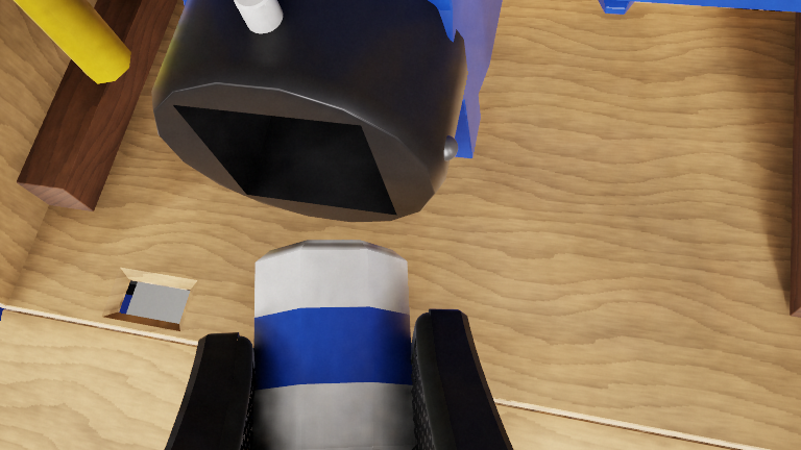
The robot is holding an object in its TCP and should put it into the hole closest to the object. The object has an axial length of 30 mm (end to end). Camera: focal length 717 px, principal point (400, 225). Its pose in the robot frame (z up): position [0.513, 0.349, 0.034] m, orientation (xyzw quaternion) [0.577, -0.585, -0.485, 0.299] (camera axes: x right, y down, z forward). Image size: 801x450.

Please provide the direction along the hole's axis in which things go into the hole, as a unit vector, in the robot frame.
[0.00, 0.00, -1.00]
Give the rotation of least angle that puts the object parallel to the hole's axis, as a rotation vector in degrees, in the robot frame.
[-14, 6, 0]
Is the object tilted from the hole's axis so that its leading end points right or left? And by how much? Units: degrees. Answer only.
15° left
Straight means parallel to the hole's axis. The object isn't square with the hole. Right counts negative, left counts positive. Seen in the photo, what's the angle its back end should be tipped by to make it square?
15°
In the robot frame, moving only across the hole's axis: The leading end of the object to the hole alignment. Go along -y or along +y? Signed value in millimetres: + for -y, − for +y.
-8.2
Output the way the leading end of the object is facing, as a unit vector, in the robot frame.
[0.10, 0.24, -0.97]
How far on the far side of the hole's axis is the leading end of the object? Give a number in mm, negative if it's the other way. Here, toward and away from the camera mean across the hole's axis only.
0.6
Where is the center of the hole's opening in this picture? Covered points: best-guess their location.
(295, 165)
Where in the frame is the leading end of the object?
(330, 256)
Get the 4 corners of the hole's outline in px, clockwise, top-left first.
(171, 104), (361, 125), (397, 215), (246, 194)
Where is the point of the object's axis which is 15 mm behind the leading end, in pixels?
(332, 355)
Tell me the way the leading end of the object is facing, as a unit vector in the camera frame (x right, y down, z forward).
[-0.04, -0.95, 0.30]
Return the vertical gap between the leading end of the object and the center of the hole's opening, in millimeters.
12.7
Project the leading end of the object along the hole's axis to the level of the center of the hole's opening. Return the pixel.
(350, 182)
